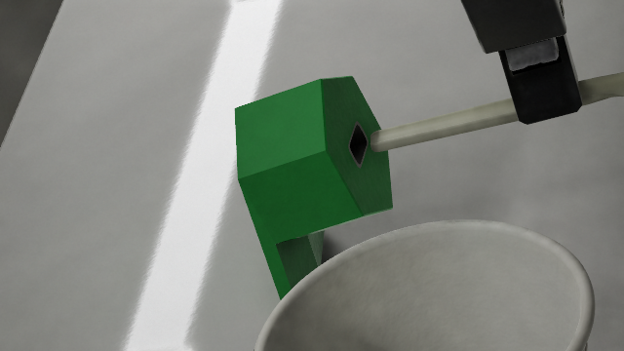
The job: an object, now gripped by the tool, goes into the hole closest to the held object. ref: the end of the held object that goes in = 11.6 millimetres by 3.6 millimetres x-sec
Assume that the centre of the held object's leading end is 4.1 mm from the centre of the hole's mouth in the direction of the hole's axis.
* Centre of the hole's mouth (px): (358, 144)
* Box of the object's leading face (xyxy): [369, 133, 372, 152]
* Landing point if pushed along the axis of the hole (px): (360, 146)
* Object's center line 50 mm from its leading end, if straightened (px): (503, 99)
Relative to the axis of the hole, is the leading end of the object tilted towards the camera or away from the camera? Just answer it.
Towards
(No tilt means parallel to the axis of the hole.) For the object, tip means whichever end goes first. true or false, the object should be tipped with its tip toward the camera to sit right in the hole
false
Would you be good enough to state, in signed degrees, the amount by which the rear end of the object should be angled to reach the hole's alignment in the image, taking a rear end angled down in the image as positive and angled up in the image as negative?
-5°
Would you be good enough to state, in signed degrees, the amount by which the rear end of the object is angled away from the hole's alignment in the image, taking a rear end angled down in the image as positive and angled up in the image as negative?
+5°
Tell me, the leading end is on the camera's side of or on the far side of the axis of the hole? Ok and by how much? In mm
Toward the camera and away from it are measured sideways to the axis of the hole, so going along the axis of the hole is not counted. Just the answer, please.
Far side, 1.3 mm
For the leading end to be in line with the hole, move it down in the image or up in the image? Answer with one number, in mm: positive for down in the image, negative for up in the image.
-0.9
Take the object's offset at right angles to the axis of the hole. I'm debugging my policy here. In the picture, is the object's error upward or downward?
Downward
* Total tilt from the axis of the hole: 15 deg
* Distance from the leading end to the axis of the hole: 1.6 mm
